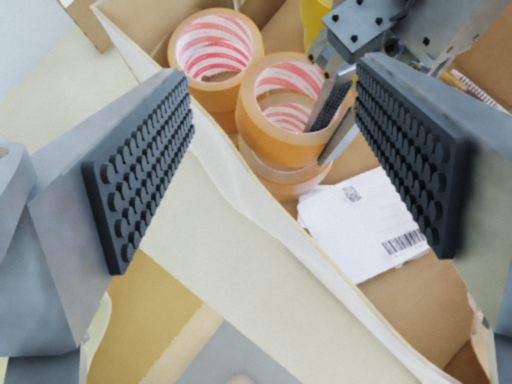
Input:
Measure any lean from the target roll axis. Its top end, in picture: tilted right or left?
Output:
right
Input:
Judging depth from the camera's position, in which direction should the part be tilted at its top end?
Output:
Toward the camera's position
